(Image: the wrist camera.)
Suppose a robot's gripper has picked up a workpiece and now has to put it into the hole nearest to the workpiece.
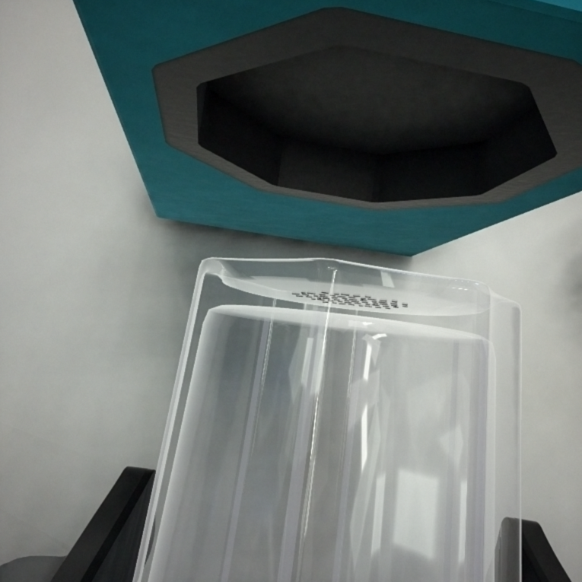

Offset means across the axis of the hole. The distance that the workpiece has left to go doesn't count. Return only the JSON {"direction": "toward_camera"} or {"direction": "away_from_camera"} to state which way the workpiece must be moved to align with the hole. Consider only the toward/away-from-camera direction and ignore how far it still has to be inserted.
{"direction": "toward_camera"}

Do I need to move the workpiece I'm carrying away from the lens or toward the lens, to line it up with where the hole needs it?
I need to move it toward the lens.
